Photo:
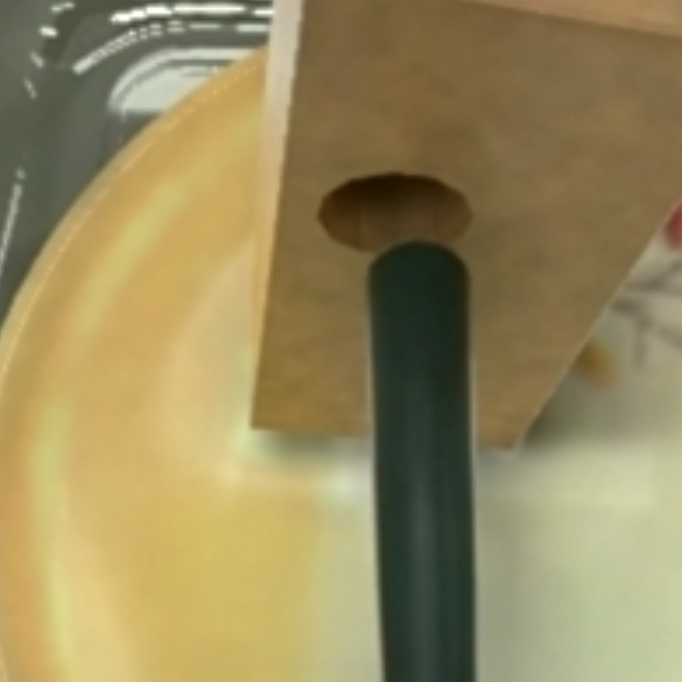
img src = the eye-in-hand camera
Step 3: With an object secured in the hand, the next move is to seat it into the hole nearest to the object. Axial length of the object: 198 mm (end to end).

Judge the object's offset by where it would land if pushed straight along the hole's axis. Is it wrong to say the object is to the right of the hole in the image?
No
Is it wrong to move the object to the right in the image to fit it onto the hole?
Yes
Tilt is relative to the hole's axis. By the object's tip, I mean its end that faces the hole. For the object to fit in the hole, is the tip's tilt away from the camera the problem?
Yes
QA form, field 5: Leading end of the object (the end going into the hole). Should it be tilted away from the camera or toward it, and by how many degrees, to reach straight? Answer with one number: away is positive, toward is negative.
-2°
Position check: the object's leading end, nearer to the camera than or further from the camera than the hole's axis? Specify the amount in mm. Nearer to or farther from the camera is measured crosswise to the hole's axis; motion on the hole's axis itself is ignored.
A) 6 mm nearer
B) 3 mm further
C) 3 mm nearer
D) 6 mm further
D
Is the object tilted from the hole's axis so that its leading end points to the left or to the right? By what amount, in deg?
1° left
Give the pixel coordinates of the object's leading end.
[417, 251]
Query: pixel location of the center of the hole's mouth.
[395, 216]
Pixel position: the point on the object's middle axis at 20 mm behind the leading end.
[421, 394]
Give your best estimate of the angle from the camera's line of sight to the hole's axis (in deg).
56
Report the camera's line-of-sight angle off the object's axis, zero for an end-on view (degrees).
56
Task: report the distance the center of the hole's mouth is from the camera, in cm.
15.3 cm
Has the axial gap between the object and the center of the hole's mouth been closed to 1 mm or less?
yes
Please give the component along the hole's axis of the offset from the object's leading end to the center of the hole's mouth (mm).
1
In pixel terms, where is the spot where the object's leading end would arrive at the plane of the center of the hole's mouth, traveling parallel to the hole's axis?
[417, 245]
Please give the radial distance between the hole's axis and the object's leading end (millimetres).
7
